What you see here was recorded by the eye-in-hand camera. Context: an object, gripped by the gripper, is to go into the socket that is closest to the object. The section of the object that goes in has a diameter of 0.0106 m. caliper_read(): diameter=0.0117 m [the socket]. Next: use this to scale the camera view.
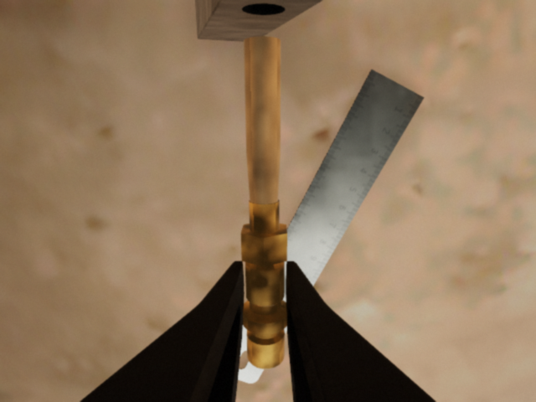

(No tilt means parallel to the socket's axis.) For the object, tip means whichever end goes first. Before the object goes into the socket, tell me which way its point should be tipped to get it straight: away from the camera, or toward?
Toward
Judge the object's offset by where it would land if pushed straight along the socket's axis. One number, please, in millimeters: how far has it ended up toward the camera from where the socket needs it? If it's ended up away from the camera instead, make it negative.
-2.8 mm
